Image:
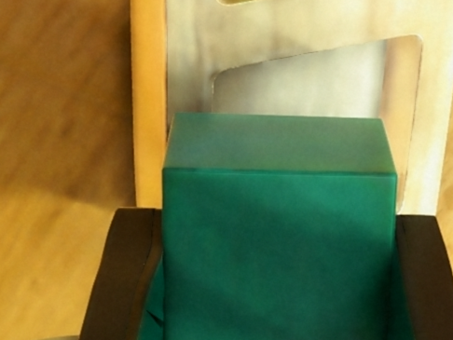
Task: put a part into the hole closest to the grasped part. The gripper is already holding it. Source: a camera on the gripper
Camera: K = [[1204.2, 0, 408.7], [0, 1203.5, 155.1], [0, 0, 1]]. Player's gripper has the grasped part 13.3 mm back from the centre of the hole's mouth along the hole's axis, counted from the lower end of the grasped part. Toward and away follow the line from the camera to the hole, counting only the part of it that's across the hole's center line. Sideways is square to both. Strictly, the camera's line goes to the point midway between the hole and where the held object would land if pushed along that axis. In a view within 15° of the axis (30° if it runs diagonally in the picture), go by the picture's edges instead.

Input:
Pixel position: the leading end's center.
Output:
(276, 215)
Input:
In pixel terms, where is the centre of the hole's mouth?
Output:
(316, 150)
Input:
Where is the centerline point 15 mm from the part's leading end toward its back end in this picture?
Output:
(277, 256)
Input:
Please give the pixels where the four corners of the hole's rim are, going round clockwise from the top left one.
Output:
(212, 70), (425, 31), (401, 215), (209, 266)
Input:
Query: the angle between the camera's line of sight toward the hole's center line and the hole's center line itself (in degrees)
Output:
44
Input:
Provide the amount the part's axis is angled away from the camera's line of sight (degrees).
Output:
24
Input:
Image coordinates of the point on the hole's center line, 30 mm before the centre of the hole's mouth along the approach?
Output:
(402, 255)
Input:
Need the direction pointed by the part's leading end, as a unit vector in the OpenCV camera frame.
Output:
[-0.11, -0.36, 0.93]
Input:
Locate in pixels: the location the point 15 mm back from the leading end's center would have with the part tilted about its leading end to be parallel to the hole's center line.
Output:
(318, 272)
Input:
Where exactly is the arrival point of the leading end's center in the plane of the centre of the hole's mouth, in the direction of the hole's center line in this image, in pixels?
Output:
(243, 168)
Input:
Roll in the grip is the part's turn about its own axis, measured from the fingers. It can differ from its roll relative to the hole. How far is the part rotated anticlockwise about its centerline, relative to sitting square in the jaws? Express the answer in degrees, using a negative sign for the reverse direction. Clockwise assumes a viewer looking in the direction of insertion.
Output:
0
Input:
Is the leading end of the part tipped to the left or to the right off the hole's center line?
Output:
Right
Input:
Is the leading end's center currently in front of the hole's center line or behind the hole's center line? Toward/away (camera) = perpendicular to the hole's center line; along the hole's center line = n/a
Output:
In front
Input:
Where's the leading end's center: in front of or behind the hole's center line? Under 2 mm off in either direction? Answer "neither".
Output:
In front
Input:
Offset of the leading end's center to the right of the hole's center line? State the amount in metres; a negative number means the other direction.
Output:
-0.012
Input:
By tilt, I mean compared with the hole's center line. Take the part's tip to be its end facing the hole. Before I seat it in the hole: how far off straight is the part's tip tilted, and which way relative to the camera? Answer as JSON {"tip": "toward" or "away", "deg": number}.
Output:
{"tip": "away", "deg": 26}
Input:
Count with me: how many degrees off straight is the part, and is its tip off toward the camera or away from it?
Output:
26 degrees, away from the camera.
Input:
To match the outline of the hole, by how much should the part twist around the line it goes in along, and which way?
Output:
Anticlockwise, 2°.
